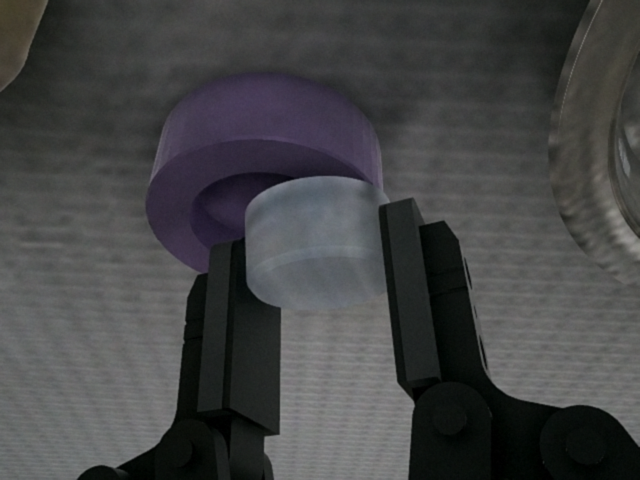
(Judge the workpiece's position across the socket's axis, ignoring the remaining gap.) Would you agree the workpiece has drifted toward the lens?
Yes
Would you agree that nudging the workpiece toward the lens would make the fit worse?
Yes
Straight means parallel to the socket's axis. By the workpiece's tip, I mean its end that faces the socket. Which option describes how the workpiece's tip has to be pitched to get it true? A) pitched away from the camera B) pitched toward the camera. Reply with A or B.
A
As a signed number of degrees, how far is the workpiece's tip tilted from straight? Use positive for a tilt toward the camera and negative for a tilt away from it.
+12°
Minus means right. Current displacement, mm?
-11 mm
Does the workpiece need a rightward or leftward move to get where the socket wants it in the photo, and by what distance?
Leftward, 11 mm
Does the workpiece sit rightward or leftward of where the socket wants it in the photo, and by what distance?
Rightward, 11 mm
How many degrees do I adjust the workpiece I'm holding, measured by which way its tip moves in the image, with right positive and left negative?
6°
